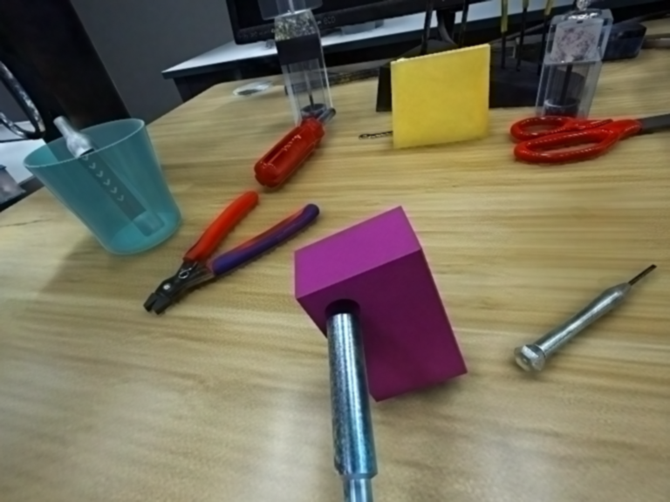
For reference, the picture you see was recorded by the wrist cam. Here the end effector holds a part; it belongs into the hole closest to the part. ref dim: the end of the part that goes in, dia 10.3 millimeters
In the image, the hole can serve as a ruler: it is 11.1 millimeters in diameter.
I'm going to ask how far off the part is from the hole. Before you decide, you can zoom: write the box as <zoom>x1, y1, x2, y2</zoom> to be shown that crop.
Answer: <zoom>200, 280, 390, 470</zoom>
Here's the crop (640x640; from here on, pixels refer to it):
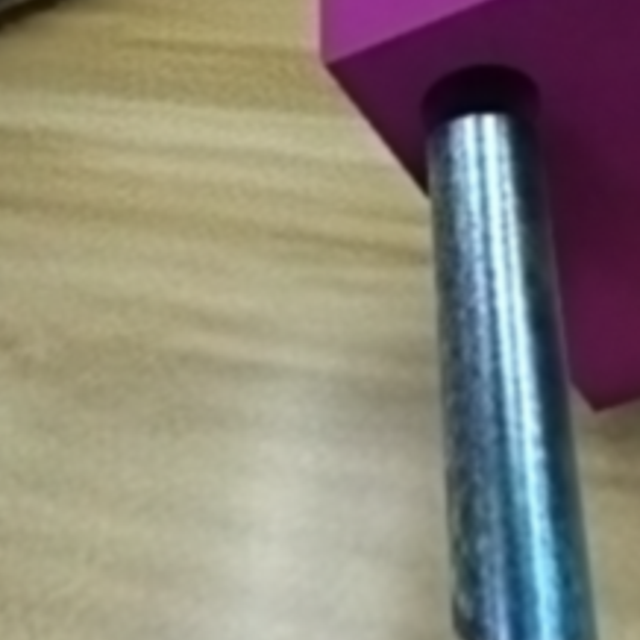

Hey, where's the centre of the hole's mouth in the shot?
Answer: (481, 107)

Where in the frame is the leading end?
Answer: (483, 135)

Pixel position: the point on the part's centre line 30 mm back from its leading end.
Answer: (514, 500)

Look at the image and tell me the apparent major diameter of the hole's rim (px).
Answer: 123 px

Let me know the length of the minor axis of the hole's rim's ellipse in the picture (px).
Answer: 83 px

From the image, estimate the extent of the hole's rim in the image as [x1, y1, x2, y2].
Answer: [420, 64, 541, 148]

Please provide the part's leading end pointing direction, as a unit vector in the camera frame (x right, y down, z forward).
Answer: [-0.06, -0.80, 0.59]

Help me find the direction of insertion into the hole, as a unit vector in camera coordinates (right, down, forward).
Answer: [-0.10, -0.61, 0.78]

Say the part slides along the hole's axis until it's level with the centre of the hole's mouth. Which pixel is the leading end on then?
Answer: (481, 123)

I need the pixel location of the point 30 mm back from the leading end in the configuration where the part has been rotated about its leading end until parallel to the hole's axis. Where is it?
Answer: (533, 461)

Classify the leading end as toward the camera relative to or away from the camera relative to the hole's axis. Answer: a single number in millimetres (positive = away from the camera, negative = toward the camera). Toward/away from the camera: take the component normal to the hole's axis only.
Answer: 2.1

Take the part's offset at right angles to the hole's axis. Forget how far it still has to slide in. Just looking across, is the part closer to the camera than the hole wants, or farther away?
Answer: farther away

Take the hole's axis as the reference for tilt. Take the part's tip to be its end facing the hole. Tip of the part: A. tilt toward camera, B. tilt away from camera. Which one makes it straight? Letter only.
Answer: B

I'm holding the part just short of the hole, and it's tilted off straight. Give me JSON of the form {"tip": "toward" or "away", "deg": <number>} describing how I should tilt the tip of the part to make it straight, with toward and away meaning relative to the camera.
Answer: {"tip": "away", "deg": 15}

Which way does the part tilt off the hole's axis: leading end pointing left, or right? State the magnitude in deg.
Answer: right, 4 degrees

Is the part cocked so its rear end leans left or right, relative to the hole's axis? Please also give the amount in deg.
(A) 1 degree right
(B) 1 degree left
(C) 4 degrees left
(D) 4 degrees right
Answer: C
